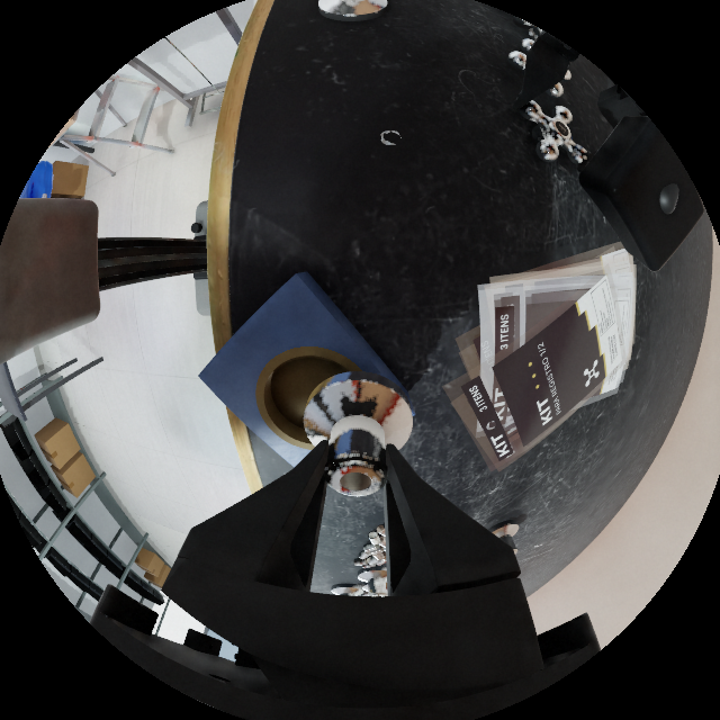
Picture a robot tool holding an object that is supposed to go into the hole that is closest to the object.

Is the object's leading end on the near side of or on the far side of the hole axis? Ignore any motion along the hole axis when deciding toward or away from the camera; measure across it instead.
near side

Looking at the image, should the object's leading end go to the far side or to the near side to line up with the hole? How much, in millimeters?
far side, 7 mm

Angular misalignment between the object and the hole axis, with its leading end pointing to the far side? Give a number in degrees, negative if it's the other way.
-5.0

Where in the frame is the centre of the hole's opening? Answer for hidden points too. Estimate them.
[313, 404]

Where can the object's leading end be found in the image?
[358, 417]

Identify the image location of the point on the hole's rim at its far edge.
[309, 443]

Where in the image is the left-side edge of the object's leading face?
[305, 409]

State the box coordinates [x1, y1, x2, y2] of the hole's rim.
[264, 355, 365, 444]

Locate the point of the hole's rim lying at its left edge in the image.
[263, 395]

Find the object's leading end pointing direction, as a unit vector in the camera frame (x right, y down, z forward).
[0.02, -0.44, 0.90]

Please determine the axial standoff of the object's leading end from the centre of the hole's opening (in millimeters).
18 mm

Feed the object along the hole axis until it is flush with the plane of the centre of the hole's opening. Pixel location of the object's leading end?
[358, 401]

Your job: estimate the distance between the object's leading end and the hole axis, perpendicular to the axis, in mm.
27 mm
